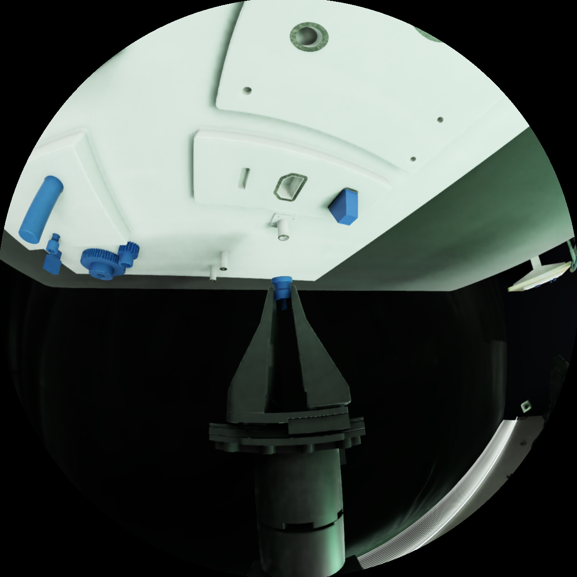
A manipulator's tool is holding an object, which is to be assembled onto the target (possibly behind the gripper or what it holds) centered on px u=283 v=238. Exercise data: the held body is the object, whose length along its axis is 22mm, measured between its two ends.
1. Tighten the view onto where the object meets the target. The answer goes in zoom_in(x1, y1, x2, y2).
zoom_in(220, 220, 340, 340)
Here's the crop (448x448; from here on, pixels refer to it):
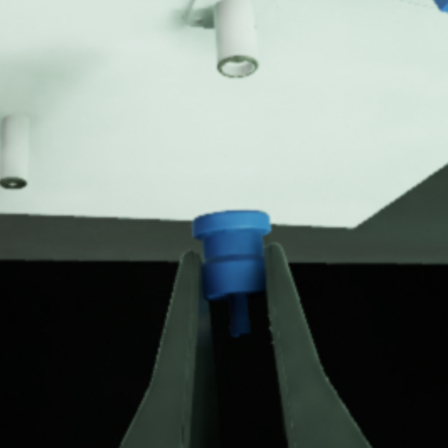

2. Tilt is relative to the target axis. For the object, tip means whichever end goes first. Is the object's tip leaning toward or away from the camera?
It's leaning toward the camera.

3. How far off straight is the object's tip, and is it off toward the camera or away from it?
8°, toward the camera

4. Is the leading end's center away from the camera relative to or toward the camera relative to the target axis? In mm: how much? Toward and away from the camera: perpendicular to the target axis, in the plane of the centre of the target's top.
0 mm
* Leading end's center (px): (230, 216)
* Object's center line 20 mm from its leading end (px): (240, 324)
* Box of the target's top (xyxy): [217, 57, 258, 78]
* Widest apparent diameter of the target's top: 42 px
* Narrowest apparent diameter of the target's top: 21 px
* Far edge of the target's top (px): (238, 78)
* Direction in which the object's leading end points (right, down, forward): [-0.09, -0.99, 0.14]
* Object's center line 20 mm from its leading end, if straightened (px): (237, 322)
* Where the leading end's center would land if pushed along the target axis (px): (220, 68)
